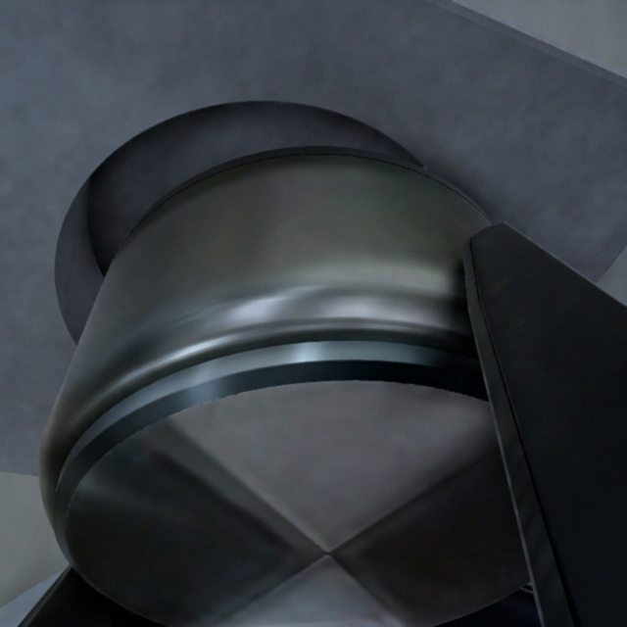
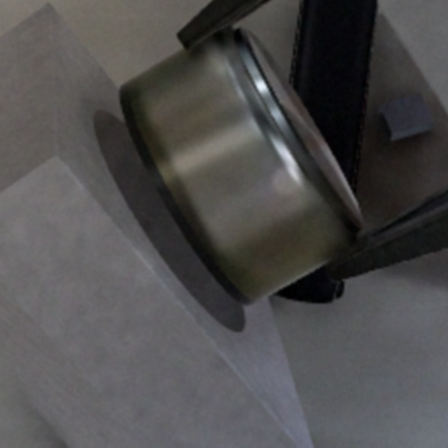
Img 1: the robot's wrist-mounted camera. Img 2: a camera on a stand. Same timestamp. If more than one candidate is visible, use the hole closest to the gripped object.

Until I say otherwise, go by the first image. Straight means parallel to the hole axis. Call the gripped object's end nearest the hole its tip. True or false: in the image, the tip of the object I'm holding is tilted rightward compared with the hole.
True

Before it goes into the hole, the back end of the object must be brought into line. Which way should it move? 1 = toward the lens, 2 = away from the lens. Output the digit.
1

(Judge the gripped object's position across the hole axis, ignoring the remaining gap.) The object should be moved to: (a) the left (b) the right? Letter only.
a

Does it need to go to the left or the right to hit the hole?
left

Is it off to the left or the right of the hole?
right

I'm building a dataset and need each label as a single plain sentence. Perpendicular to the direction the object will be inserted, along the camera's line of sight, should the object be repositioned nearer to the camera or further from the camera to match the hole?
It should be repositioned nearer to the camera.

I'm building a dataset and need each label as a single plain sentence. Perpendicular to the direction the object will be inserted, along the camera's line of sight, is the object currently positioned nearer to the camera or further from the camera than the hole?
It is positioned further from the camera.
